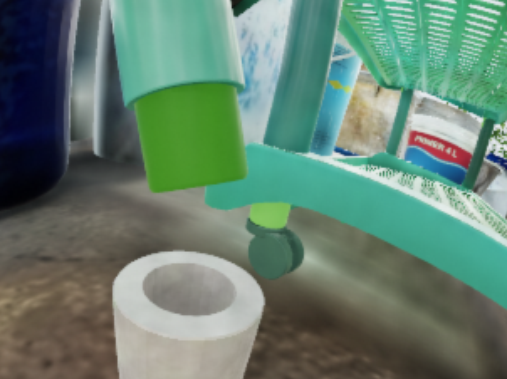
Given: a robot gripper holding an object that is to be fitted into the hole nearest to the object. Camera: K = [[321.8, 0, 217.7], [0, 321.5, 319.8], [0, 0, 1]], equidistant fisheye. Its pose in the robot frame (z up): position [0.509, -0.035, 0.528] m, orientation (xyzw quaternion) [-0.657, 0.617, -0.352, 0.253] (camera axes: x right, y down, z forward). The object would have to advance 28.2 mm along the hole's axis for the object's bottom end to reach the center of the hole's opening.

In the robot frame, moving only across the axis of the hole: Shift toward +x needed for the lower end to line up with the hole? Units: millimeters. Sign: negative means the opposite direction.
+5.5
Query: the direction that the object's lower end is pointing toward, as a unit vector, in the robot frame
[-0.19, -0.28, -0.94]
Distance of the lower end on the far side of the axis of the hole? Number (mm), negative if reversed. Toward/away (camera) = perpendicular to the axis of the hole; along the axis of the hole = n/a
-5.5
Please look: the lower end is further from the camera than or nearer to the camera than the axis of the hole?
Nearer
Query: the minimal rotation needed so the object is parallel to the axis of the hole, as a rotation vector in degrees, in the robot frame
[17, -11, 0]
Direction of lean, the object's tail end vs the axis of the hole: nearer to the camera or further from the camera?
Further
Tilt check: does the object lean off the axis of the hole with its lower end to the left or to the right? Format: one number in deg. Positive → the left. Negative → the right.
-16
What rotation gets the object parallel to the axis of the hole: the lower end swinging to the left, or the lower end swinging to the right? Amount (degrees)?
16° left
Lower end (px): (199, 183)
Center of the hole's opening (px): (189, 286)
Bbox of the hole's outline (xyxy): [142, 262, 236, 316]
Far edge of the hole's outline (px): (192, 263)
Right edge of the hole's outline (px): (236, 291)
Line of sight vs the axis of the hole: 57°
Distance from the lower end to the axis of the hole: 5.5 mm
